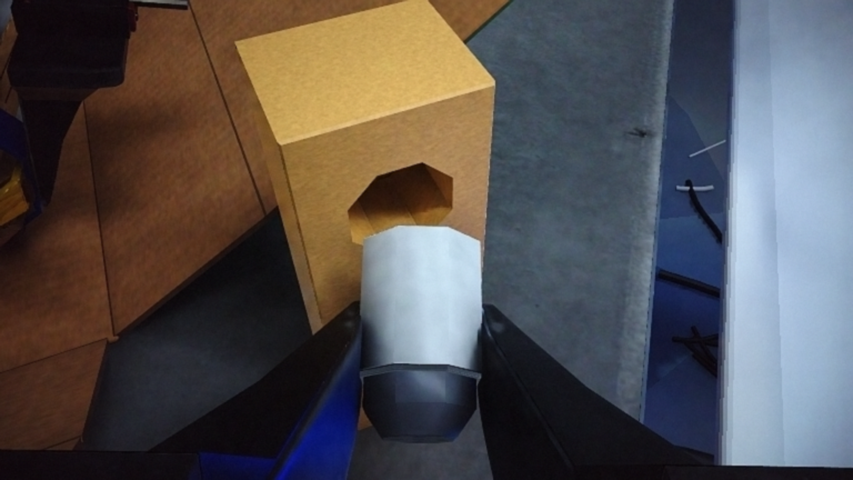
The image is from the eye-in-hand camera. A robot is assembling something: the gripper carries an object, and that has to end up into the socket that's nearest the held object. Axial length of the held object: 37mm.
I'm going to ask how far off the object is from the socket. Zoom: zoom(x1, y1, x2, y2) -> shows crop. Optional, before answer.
zoom(240, 90, 630, 480)
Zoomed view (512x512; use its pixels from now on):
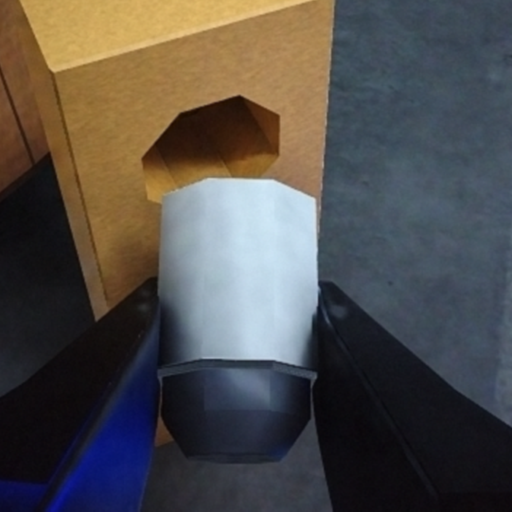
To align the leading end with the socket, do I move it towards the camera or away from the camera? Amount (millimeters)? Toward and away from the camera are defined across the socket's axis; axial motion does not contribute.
0.3 mm away
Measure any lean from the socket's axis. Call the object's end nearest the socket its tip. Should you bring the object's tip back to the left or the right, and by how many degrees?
The left, 28°
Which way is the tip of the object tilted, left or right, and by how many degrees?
Right, 28 degrees
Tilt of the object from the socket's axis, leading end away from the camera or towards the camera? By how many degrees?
12° towards
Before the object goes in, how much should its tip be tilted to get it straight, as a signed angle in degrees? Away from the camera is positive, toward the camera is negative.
+12°
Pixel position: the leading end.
[238, 205]
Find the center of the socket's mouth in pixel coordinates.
[213, 157]
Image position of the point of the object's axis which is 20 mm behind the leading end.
[236, 336]
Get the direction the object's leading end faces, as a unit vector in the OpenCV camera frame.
[0.01, -0.92, 0.38]
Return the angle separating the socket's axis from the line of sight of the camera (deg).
49
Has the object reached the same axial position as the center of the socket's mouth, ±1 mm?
No
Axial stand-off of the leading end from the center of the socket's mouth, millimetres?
11.1 mm
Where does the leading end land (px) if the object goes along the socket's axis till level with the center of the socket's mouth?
[211, 157]
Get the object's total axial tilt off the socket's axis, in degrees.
30
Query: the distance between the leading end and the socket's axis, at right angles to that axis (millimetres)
0.4
